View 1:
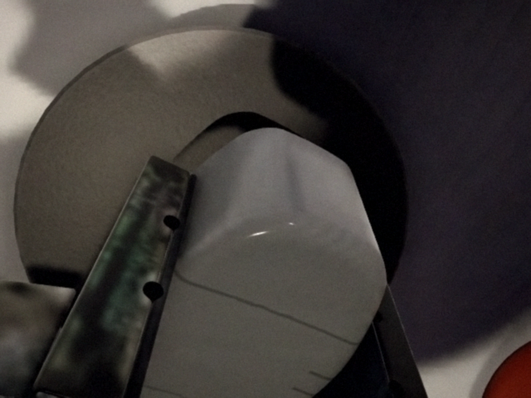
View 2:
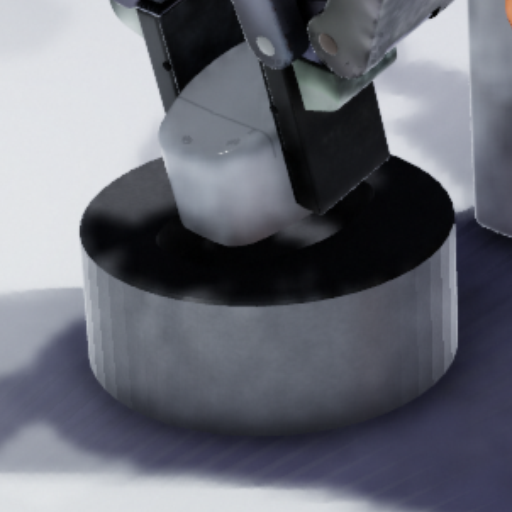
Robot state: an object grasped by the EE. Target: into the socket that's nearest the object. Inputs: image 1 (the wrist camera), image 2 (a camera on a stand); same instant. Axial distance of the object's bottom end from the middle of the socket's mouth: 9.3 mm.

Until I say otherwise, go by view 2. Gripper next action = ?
Swing the object's rear end 9.2° right and 13.1° to the far side, pivoting on its leading end. Move the object 3.5 mm left. Then slide it straight in.
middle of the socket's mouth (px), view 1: (221, 235)
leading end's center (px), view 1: (240, 247)
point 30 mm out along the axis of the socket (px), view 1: (225, 328)
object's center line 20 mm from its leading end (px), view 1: (235, 343)
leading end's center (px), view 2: (281, 171)
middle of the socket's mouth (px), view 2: (266, 215)
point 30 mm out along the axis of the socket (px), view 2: (259, 80)
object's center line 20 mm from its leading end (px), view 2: (261, 94)
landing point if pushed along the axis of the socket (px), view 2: (283, 212)
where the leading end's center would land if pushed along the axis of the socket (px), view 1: (237, 227)
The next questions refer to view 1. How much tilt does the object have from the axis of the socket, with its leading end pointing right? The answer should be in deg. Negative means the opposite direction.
5.9
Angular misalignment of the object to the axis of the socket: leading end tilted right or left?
right
